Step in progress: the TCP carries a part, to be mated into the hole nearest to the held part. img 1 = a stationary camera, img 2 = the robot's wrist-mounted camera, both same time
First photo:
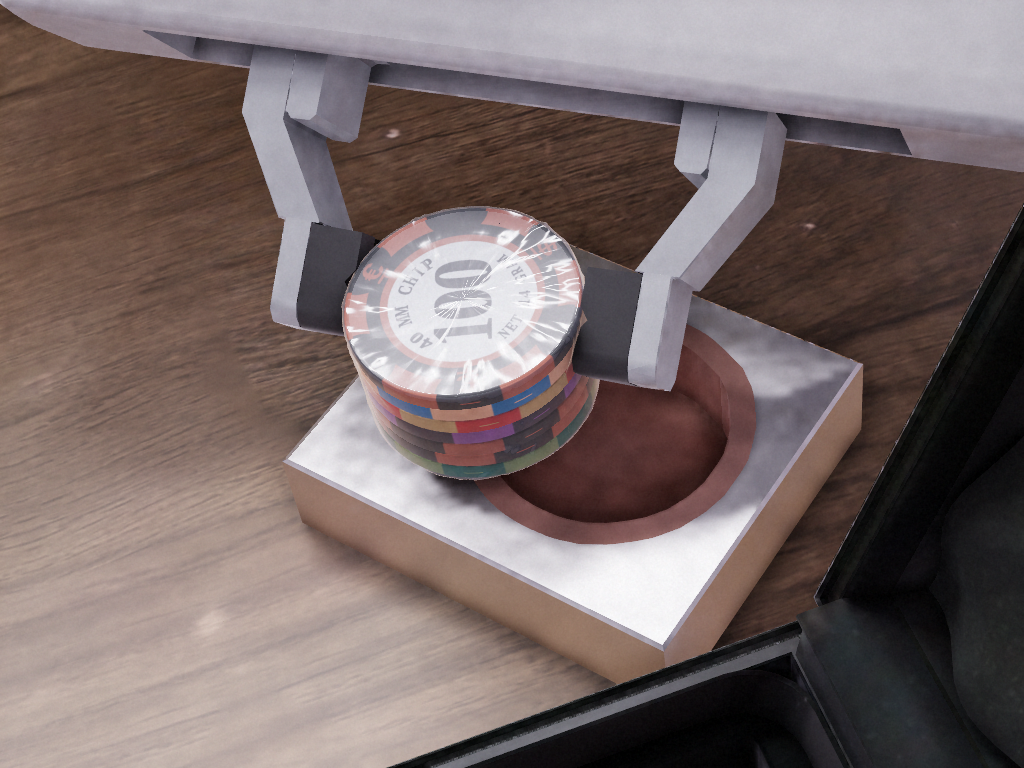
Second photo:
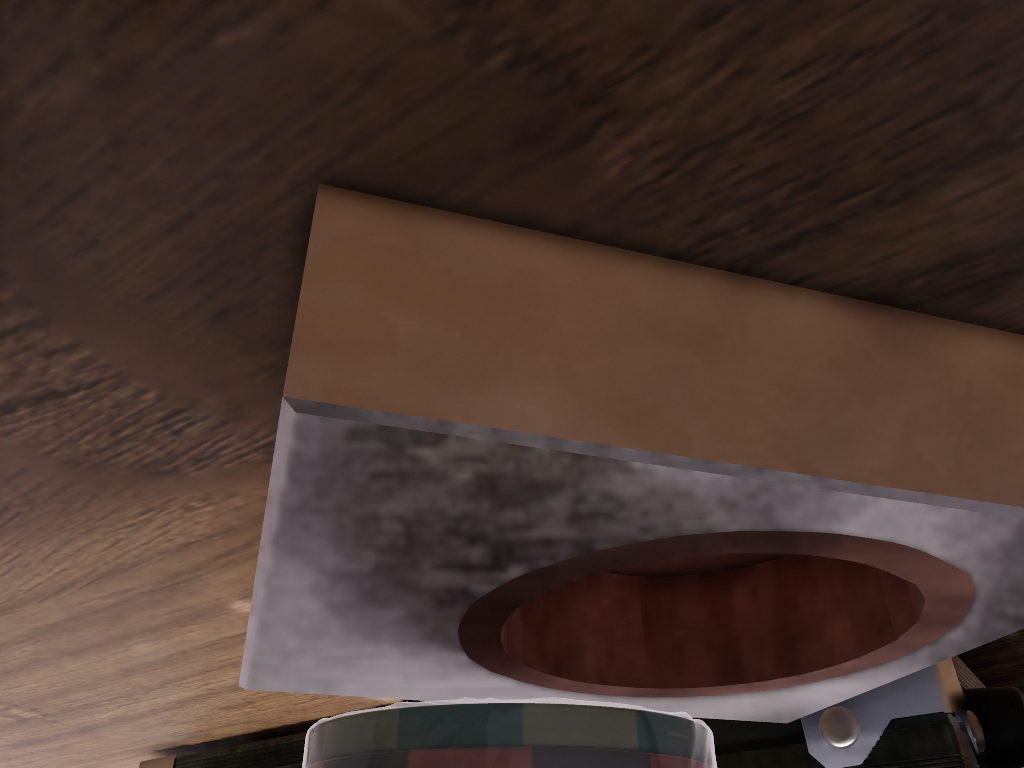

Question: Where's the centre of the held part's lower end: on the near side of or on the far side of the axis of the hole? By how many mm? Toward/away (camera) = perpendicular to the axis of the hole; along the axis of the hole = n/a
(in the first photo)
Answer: 5.8 mm to the far side
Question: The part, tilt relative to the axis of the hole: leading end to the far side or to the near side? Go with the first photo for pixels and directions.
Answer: far side
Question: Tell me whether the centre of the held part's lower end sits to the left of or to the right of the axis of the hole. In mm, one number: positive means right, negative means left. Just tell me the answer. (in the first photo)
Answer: -20.4
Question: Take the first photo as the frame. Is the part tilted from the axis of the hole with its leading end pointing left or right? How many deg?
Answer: 2° right
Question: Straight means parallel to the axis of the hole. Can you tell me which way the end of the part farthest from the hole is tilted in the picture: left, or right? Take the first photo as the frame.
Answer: Left
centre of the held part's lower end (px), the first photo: [485, 384]
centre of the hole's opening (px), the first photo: [607, 421]
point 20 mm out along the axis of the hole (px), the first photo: [598, 349]
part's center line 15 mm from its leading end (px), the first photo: [471, 333]
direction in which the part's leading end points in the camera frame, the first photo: [0.14, 0.58, 0.80]
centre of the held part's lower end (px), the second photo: [509, 729]
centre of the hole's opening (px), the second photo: [705, 634]
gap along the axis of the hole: 8.7 mm
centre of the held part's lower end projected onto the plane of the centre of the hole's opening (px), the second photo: [508, 644]
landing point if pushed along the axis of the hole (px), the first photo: [491, 414]
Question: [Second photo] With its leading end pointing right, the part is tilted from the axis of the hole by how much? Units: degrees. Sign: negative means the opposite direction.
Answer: +1
